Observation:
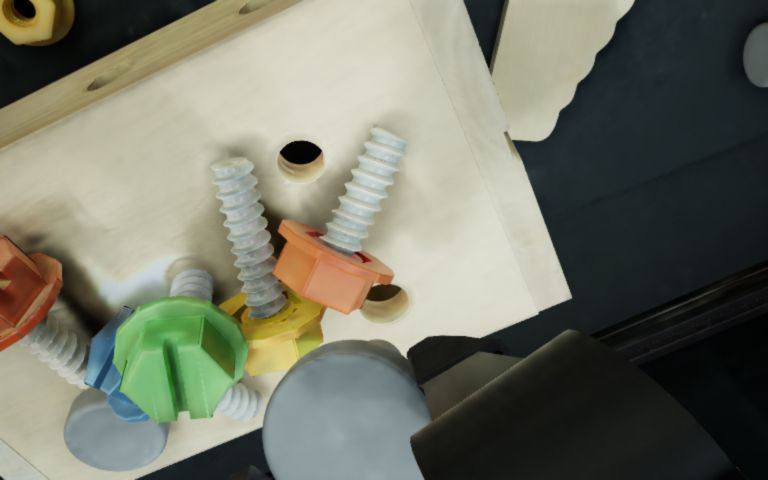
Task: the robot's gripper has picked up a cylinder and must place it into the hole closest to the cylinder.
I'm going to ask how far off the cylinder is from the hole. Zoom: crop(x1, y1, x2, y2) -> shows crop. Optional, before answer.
crop(150, 80, 550, 480)
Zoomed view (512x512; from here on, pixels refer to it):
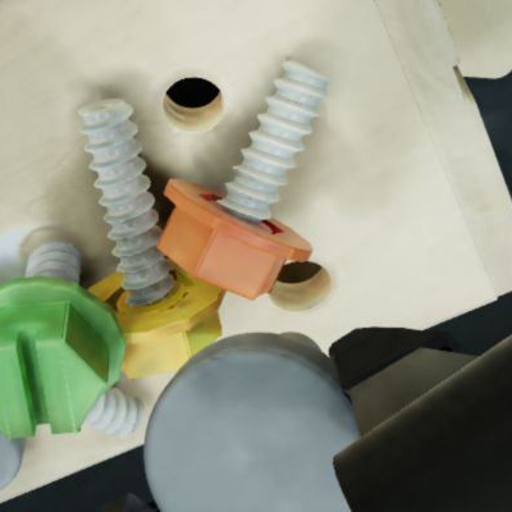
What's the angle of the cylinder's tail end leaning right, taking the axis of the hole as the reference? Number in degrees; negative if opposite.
-7
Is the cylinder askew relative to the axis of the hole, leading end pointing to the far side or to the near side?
far side
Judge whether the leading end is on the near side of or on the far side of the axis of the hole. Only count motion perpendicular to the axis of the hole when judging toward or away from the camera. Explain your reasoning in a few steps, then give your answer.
Leading end at (291, 365), hole at (299, 286)
Gap along the axis ≈ 42.1 mm
Pushed straight in, it lands at (271, 243)
Its miss has a component of 47.6 px to the near side
Scale that way ≈ 3.24 px/mm
Offset = 47.6 / 3.24 = 14.7 mm
Answer: near side
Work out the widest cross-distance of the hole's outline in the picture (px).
65 px
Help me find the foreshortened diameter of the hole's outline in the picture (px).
50 px
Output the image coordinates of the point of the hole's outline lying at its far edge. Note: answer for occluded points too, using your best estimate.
(303, 311)
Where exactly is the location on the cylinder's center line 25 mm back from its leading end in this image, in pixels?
(277, 400)
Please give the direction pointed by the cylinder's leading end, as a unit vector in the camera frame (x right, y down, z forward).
[0.09, -0.07, 0.99]
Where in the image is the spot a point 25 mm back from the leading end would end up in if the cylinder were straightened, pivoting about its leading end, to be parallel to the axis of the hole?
(307, 463)
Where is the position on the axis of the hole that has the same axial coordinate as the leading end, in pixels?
(323, 411)
